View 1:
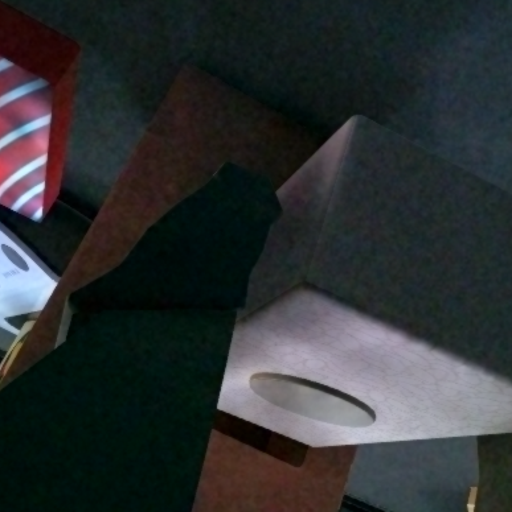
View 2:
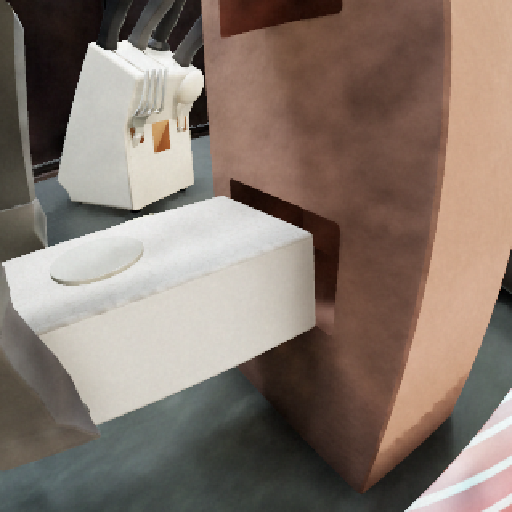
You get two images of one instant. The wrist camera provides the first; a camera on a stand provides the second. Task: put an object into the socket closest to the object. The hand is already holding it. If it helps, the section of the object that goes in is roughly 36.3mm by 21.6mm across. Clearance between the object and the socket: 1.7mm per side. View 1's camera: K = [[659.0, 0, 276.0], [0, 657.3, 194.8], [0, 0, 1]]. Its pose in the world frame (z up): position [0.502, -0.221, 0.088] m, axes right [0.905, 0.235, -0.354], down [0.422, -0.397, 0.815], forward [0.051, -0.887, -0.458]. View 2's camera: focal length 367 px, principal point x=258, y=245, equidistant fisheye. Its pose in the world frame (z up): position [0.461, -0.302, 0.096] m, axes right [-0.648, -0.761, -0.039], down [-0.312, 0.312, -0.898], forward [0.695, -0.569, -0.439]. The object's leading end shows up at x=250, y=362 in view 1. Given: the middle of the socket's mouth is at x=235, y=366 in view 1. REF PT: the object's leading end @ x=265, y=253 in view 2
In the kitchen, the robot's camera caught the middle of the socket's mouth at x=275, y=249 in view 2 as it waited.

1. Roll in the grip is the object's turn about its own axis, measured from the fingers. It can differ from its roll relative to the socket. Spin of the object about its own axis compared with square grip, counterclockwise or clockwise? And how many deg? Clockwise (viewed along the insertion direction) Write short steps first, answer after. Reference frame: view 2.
Across its leading end, its midline runs from x=261, y=209 to x=269, y=293
Square in the fingers, that would run from x=261, y=209 to x=269, y=293
So it's rolled about 0°
So: 0°
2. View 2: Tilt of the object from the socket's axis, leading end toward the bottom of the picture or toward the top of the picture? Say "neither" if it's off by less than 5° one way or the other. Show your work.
Leading end at x=265, y=253
50 mm back along its center line: x=49, y=331
If it were straight, that would be at x=46, y=326
The difference has a component of 5.6 px toward the bottom of the picture
At about 5.21 px/mm, that's 5.6 / 5.21 = 1.1 mm
Its rear end leans asin(1.1 / 50) = 1° that way, so its leading end points toward the top of the picture
So: neither
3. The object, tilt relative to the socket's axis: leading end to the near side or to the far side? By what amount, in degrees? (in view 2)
1° to the near side
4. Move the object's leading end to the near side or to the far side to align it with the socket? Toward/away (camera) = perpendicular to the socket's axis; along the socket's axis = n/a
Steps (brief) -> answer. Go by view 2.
View 2: leading end at x=265, y=253, socket at x=275, y=249
View 1: leading end at x=250, y=362, socket at x=235, y=366
Let g be the gap along the axis, d the offset away from view 2's camera, and s the offset downward in view 2
s ≈ 0.3 mm
In view 2 it looks 2.5 mm out along the axis: 0.86 g + 0.51 d = 2.5
In view 1 it looks 3.0 mm out along the axis: 0.31 g + 0.93 d + 0.2 s = 3.0
Solving: g = 1.3 mm, d = 2.7 mm
So: near side
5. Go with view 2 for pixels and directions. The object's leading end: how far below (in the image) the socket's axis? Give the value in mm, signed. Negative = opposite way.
0.3
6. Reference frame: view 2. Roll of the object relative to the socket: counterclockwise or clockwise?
counterclockwise
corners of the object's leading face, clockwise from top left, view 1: x=186, y=277, x=342, y=345, x=315, y=449, x=144, y=381
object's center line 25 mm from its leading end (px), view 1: x=300, y=340
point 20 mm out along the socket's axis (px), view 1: x=270, y=353
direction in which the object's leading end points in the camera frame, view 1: [-0.37, 0.36, 0.86]
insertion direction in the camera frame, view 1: [-0.35, 0.34, 0.87]
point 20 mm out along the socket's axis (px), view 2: x=194, y=276
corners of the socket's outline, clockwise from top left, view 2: x=229, y=177, x=340, y=224, x=332, y=337, x=235, y=263
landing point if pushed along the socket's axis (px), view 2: x=270, y=252
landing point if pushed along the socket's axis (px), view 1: x=248, y=363
